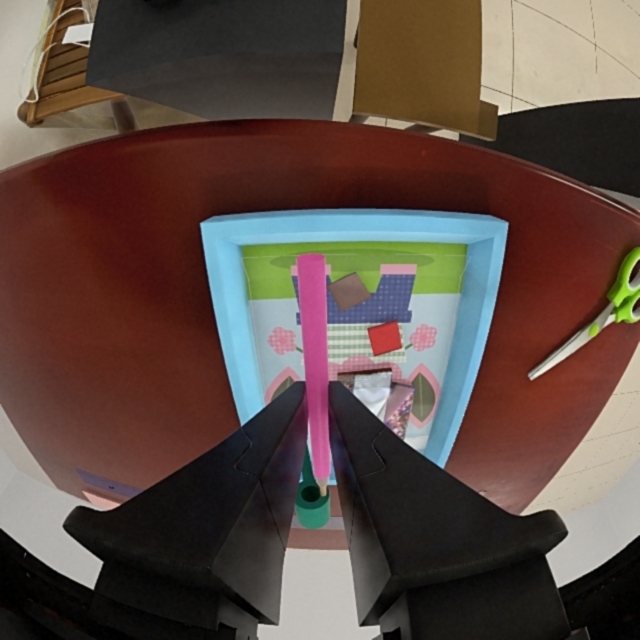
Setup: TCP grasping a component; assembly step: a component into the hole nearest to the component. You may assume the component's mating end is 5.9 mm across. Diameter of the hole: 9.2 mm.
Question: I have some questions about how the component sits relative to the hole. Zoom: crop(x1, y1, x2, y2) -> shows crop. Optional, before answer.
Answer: crop(300, 430, 400, 530)
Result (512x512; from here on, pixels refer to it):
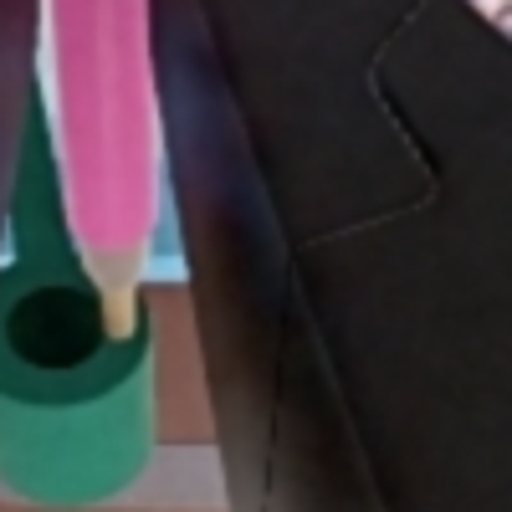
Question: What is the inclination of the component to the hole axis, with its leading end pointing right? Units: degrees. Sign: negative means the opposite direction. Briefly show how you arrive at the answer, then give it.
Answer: Leading end at (119, 327)
30 mm back along its center line: (108, 135)
If it were straight, that would be at (108, 133)
The difference has a component of 0.0 px left
At about 13.14 px/mm, that's 0.0 / 13.14 = 0.0 mm
Its rear end leans asin(0.0 / 30) = 0° that way
So: 0
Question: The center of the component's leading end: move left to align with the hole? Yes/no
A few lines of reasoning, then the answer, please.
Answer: Leading end at (119, 327), hole at (55, 327)
Gap along the axis ≈ 0.7 mm
Pushed straight in, it lands at (119, 330)
Its miss has a component of 63.6 px right
Scale that way ≈ 11.12 px/mm
Offset = 63.6 / 11.12 = 5.7 mm
So: yes
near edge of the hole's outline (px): (58, 369)
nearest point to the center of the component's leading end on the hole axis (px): (55, 323)
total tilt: 0°
